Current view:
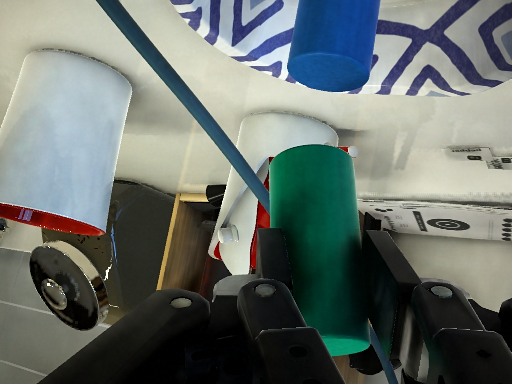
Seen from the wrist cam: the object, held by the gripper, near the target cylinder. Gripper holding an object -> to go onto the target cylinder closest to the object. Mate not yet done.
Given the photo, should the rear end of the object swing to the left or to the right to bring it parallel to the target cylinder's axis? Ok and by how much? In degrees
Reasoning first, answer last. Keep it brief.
Leading end at (311, 164)
50 mm back along its center line: (319, 311)
If it were straight, that would be at (285, 314)
The difference has a component of 31.6 px to the right
At about 3.28 px/mm, that's 31.6 / 3.28 = 9.6 mm
Its rear end leans asin(9.6 / 50) = 11° that way, so its leading end points to the left
So: Left, 11°

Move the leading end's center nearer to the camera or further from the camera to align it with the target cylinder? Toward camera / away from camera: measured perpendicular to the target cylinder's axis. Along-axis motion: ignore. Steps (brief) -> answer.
Leading end at (311, 164), target cylinder at (327, 75)
Gap along the axis ≈ 34.0 mm
Pushed straight on, it lands at (326, 72)
Its miss has a component of 2.3 px nearer to the camera
Scale that way ≈ 1.27 px/mm
Offset = 2.3 / 1.27 = 1.8 mm
So: Further

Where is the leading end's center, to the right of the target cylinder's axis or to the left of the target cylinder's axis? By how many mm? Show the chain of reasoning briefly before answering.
Leading end at (311, 164), target cylinder at (327, 75)
Gap along the axis ≈ 34.0 mm
Pushed straight on, it lands at (326, 72)
Its miss has a component of 1.2 px to the left
Scale that way ≈ 2.86 px/mm
Offset = 1.2 / 2.86 = 0.4 mm
So: Left, 0.4 mm

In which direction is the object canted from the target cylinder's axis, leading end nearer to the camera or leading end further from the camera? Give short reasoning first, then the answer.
If it were straight, the object would be seen about 73° from end-on
It's seen about 61° from end-on
Its rear end leans 73 - 61 = 12° nearer to the camera, so its leading end points further from the camera
So: Further
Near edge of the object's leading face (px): (312, 142)
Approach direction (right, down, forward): [0.18, -0.96, 0.23]
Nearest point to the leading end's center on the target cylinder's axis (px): (312, 166)
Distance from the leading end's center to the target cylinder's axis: 1.9 mm
